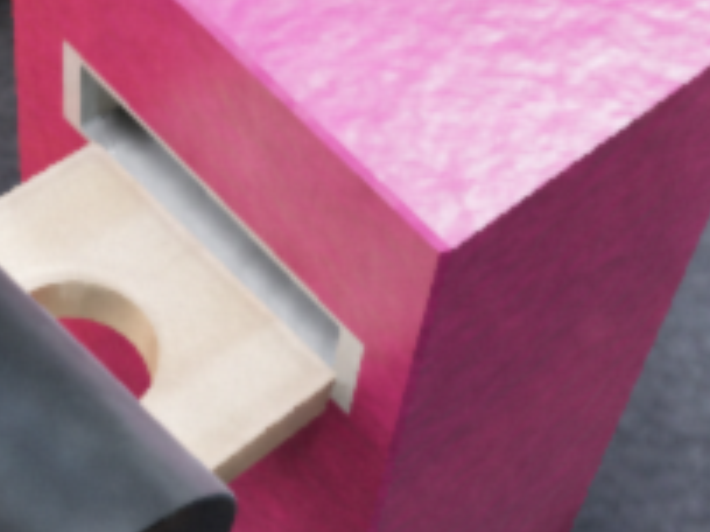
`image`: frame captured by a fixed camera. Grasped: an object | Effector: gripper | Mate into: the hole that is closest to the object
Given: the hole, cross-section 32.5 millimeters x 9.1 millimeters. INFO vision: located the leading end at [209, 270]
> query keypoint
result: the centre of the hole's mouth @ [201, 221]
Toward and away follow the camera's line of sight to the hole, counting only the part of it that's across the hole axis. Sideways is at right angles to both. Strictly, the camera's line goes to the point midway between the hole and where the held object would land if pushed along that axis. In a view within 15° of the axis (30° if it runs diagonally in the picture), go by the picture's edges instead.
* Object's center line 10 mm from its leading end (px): [114, 334]
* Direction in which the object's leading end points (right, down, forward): [0.73, -0.43, 0.53]
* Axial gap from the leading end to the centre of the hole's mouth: 2 mm
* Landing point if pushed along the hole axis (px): [227, 258]
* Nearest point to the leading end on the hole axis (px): [182, 233]

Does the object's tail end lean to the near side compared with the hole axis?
Yes

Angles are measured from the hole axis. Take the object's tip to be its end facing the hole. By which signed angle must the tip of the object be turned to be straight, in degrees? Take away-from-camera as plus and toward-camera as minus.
-5°
